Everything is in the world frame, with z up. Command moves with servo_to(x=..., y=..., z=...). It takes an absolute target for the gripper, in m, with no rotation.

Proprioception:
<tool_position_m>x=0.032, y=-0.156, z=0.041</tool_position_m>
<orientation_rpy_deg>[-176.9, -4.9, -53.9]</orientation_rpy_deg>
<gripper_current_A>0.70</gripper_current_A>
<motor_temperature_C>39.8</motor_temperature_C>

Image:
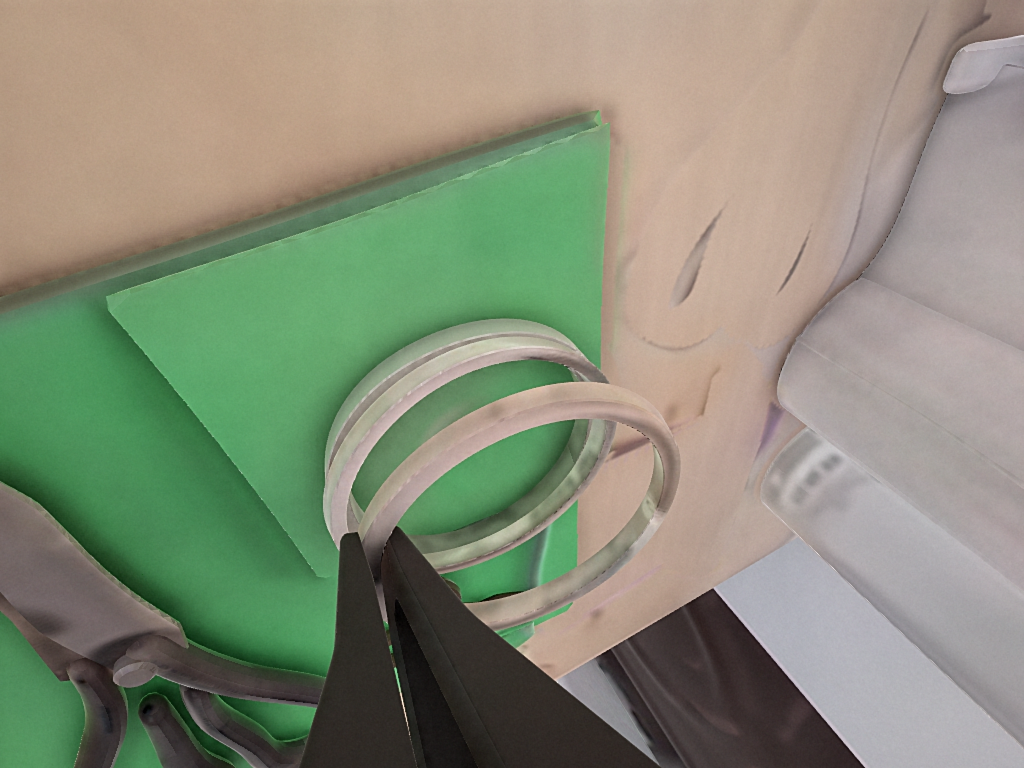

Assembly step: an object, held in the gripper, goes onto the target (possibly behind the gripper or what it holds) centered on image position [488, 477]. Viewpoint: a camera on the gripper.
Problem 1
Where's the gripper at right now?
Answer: x=0.032, y=-0.156, z=0.041
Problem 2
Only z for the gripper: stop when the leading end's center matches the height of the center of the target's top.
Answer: servo_to(x=0.032, y=-0.156, z=0.024)
